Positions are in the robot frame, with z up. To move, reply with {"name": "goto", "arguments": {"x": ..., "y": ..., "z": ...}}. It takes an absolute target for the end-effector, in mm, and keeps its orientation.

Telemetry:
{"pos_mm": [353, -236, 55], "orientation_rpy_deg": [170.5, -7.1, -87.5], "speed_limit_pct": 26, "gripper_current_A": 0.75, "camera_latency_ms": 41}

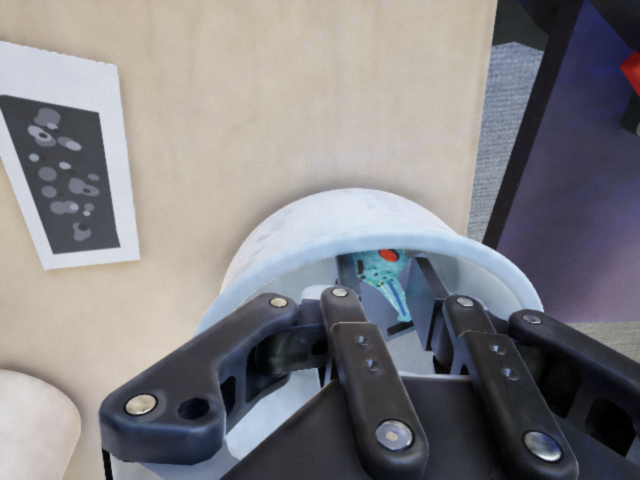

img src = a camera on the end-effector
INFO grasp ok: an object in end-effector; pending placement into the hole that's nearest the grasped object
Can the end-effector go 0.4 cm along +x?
{"name": "goto", "arguments": {"x": 357, "y": -236, "z": 55}}
